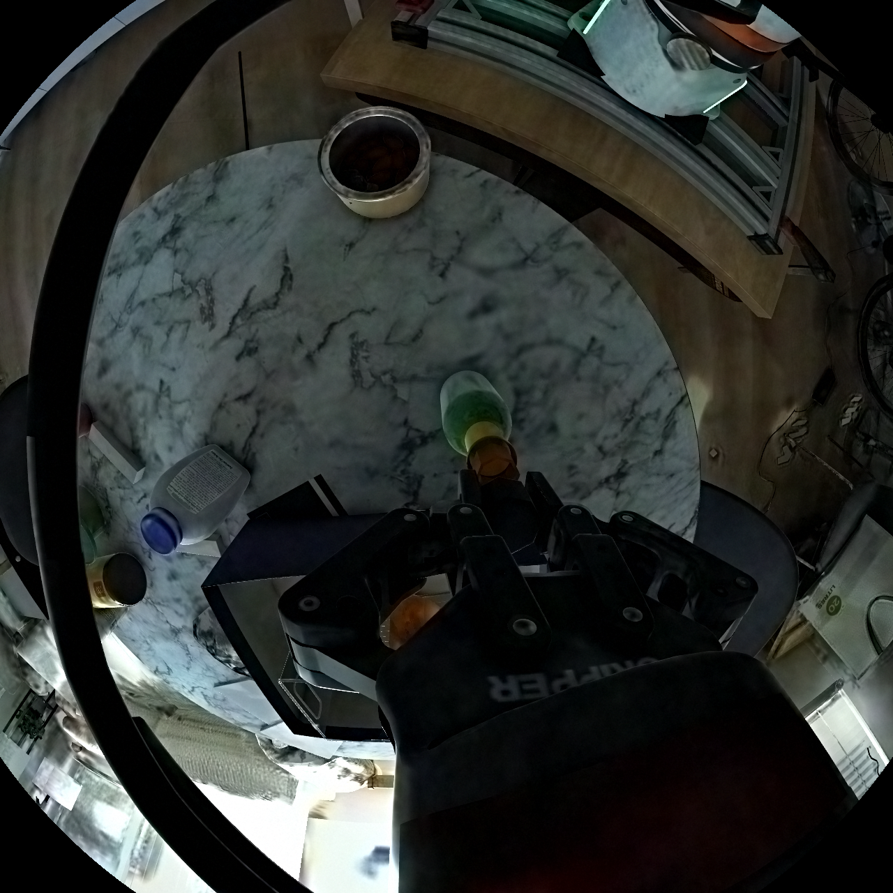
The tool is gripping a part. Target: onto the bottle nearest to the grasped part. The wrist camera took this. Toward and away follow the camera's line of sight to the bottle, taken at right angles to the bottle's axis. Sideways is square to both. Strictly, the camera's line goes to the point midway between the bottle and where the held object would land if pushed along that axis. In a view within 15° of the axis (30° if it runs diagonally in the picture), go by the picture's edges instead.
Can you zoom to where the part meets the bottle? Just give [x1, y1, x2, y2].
[430, 430, 540, 540]
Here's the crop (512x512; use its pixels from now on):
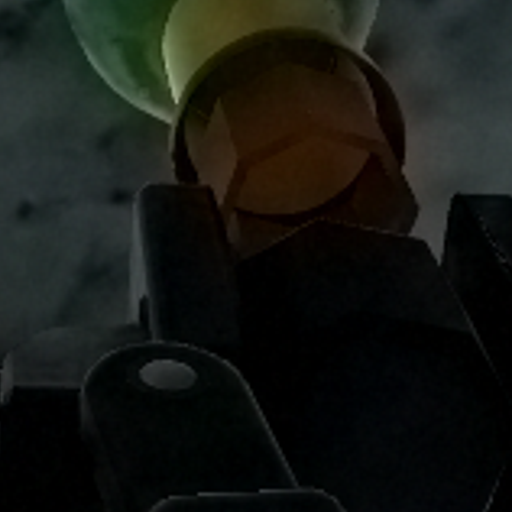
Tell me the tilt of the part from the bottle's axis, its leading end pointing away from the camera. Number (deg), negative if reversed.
+1
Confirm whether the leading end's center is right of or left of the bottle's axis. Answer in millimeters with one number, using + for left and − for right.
+2.9
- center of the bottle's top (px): (317, 220)
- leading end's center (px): (329, 338)
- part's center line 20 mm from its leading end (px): (367, 450)
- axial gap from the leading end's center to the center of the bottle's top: 19.2 mm
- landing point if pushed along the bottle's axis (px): (298, 250)
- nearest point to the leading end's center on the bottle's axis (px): (349, 306)
